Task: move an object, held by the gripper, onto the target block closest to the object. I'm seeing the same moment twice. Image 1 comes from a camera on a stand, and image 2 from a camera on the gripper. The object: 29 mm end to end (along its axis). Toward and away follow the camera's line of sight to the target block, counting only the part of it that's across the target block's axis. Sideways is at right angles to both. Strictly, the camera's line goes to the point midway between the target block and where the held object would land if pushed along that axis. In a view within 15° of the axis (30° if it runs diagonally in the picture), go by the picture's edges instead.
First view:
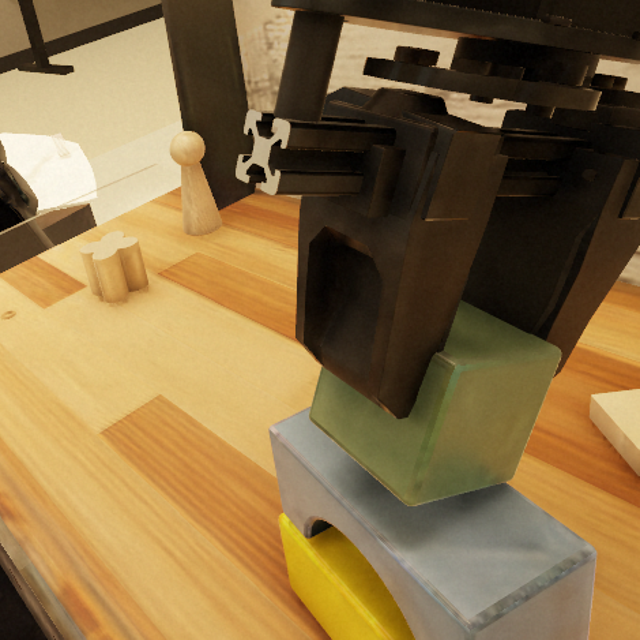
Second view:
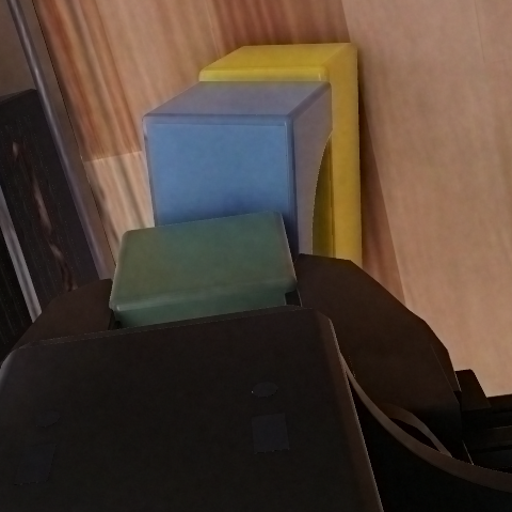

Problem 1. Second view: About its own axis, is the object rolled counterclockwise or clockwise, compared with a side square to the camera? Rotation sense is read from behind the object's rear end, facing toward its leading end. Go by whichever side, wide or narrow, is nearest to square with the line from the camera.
Counterclockwise
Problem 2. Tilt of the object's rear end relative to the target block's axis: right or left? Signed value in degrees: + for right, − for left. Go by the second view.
18
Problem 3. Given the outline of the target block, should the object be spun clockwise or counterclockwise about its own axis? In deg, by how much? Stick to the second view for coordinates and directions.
Clockwise, 3°
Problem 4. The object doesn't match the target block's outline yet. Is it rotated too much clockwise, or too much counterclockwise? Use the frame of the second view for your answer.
It's rotated too much counterclockwise.
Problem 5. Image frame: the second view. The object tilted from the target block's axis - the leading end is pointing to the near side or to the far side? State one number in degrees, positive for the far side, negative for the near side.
13
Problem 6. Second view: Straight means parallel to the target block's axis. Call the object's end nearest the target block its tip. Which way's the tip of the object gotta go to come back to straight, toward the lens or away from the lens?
Toward
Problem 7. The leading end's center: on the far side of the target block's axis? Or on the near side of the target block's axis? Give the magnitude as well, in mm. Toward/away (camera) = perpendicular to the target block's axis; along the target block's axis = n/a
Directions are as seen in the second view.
0 mm
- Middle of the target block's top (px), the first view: (406, 476)
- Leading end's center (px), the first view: (405, 450)
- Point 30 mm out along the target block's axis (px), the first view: (397, 359)
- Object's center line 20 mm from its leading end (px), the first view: (433, 362)
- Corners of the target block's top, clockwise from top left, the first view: (265, 425), (365, 376), (601, 547), (469, 631)
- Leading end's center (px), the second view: (211, 287)
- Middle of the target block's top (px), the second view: (225, 270)
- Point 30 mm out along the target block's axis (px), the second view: (162, 343)
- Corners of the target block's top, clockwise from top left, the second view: (138, 114), (291, 116), (305, 411), (172, 393)
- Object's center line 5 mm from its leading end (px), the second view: (212, 300)
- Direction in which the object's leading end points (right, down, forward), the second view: [-0.03, -0.46, 0.89]
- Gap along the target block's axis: 7 mm
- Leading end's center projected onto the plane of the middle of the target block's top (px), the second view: (225, 271)
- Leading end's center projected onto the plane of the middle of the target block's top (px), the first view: (407, 477)
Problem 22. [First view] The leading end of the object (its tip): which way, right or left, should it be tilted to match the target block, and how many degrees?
Right, 18°
